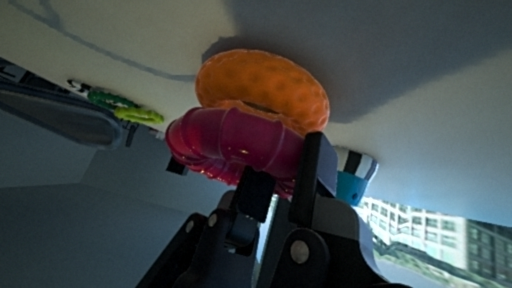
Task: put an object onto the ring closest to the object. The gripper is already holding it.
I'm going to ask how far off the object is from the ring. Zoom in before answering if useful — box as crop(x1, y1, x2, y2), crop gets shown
crop(130, 10, 370, 250)
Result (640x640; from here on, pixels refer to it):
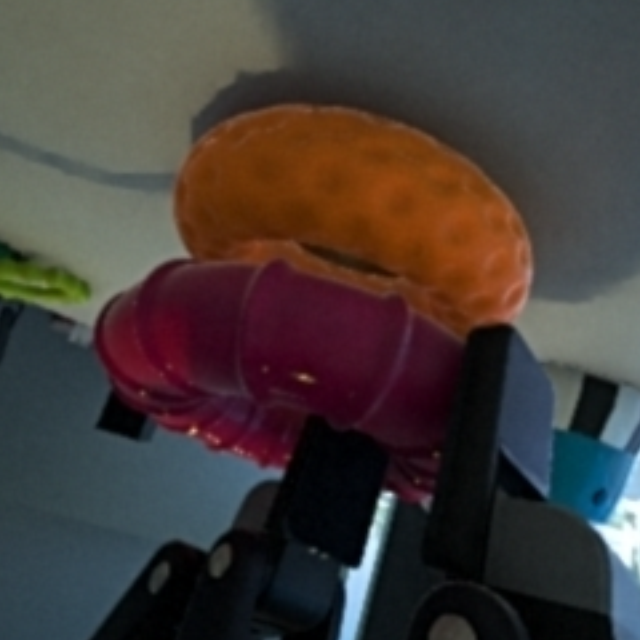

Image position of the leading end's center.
(321, 361)

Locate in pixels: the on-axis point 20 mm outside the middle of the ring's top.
(310, 379)

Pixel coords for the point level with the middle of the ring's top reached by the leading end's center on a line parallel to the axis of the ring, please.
(337, 310)

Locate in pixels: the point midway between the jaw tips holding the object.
(432, 366)

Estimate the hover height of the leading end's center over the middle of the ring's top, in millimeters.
14.1 mm

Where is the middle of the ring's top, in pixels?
(333, 305)

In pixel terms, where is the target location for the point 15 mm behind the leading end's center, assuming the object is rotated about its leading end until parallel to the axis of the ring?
(303, 418)

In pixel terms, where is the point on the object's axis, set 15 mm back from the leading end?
(304, 416)

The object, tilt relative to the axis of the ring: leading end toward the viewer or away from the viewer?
Away

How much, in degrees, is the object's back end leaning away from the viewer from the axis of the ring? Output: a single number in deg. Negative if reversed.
-12

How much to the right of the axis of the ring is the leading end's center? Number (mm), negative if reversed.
1.2

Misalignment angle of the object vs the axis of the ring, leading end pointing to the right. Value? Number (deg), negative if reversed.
0

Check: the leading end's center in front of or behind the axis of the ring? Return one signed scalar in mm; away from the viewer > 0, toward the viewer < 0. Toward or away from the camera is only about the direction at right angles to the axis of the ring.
3.0

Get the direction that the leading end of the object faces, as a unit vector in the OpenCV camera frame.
[0.25, -0.87, 0.42]
